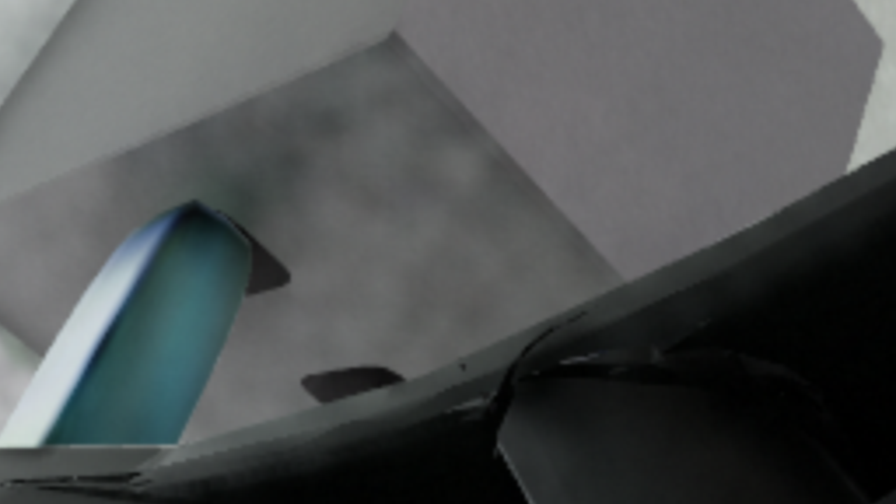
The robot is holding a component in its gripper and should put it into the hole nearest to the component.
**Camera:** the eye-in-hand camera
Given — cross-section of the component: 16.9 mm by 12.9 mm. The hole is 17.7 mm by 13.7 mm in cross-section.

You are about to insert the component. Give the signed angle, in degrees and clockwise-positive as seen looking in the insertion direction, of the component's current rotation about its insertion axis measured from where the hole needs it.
-5°
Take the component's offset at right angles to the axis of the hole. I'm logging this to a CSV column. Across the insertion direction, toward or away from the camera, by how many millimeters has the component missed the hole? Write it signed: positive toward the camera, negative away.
8.0
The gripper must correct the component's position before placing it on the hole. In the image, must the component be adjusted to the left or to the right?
To the right
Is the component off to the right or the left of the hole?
It's off to the left.
